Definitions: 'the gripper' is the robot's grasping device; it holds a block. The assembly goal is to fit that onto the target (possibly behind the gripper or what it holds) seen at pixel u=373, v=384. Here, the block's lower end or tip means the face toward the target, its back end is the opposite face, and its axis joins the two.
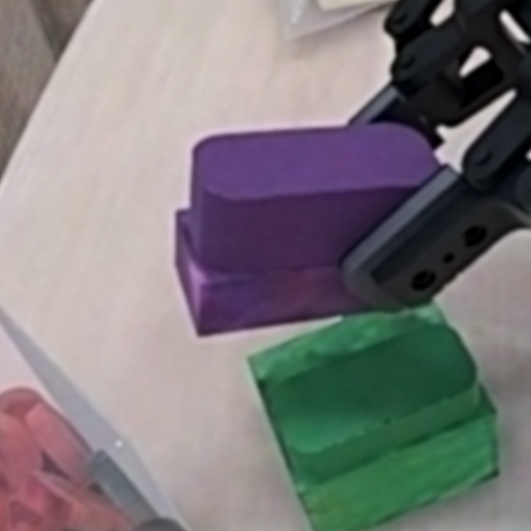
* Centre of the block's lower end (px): x=301, y=283
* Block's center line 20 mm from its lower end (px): x=310, y=221
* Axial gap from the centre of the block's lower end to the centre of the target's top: 32 mm
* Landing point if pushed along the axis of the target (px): x=321, y=353
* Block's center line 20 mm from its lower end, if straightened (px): x=287, y=231

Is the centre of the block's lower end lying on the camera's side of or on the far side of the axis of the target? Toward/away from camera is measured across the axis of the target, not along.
Far side

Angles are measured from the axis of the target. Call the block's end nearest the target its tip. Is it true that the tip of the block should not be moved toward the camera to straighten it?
Yes

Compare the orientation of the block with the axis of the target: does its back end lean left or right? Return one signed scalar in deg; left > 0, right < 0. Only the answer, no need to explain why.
-18

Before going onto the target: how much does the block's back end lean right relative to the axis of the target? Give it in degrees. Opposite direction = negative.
+18

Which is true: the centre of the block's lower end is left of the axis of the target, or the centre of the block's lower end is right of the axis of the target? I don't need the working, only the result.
Left

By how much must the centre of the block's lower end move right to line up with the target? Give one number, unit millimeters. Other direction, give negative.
+12
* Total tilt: 19°
